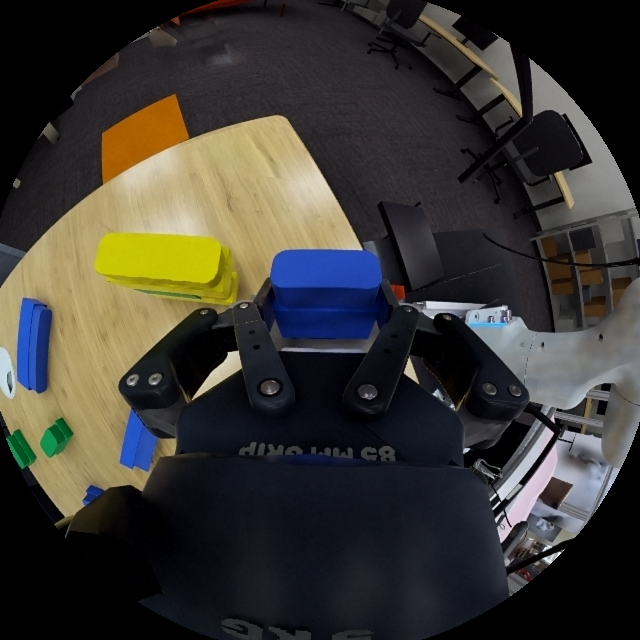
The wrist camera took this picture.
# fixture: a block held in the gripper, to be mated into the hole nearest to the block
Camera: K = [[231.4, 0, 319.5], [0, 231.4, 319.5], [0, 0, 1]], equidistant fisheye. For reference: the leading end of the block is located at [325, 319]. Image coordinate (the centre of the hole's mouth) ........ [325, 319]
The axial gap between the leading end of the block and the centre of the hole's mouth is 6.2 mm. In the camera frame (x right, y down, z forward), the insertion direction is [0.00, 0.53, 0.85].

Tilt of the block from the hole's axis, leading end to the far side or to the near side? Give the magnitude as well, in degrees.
Far side, 3°

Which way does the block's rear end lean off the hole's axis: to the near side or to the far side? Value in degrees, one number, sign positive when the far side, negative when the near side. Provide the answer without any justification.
-3

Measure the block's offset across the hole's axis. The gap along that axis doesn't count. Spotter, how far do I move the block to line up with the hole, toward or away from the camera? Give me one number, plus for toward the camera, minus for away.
-3.6 mm

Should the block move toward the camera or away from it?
away

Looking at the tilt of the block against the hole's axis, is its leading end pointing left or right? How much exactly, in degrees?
Right, 1°

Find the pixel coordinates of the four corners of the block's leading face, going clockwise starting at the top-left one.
[285, 301], [365, 302], [368, 338], [281, 337]

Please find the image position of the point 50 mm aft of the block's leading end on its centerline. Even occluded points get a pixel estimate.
[325, 276]

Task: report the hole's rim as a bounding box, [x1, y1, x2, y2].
[281, 301, 369, 339]

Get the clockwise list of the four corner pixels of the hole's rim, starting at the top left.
[285, 301], [365, 302], [369, 339], [281, 338]

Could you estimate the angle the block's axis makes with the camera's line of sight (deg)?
29°

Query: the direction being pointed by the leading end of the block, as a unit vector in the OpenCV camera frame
[0.02, 0.48, 0.88]

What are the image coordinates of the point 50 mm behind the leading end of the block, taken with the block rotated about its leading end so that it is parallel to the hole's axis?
[326, 272]

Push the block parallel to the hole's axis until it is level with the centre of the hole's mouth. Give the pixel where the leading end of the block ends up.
[325, 323]

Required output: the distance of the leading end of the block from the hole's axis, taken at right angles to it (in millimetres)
3.6 mm

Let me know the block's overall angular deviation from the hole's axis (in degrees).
3°
